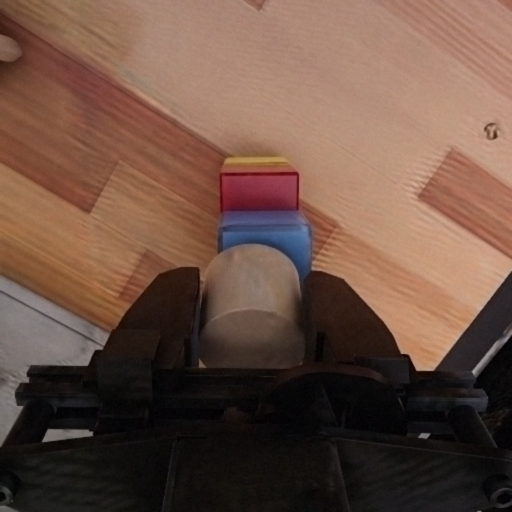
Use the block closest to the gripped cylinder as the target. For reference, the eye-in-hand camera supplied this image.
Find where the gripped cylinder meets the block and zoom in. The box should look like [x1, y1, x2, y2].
[150, 180, 340, 370]
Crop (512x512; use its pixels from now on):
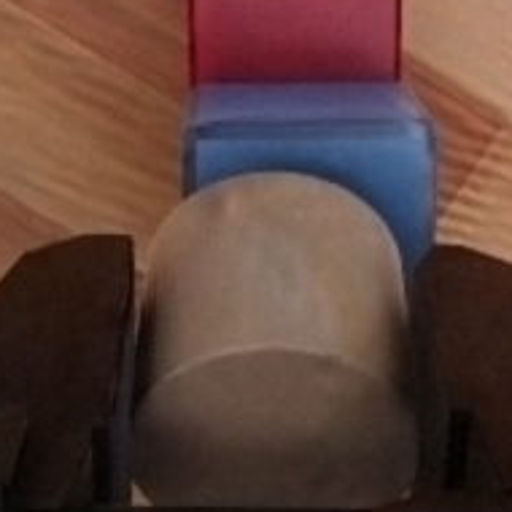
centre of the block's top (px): [310, 244]
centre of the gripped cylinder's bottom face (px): [273, 273]
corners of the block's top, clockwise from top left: [180, 125], [439, 122], [433, 357], [186, 361]
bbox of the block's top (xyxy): [180, 122, 439, 361]
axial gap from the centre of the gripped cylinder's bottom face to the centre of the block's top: 6.1 mm
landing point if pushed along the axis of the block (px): [272, 257]
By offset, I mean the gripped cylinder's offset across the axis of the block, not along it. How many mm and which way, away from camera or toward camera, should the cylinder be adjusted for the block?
1.1 mm toward the camera.
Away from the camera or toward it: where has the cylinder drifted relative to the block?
Away from it
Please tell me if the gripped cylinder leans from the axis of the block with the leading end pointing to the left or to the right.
right
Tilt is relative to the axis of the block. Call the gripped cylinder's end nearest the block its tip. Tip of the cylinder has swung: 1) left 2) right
2
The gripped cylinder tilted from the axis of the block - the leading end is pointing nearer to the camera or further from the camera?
nearer
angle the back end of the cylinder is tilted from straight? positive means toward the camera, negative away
-21.1°
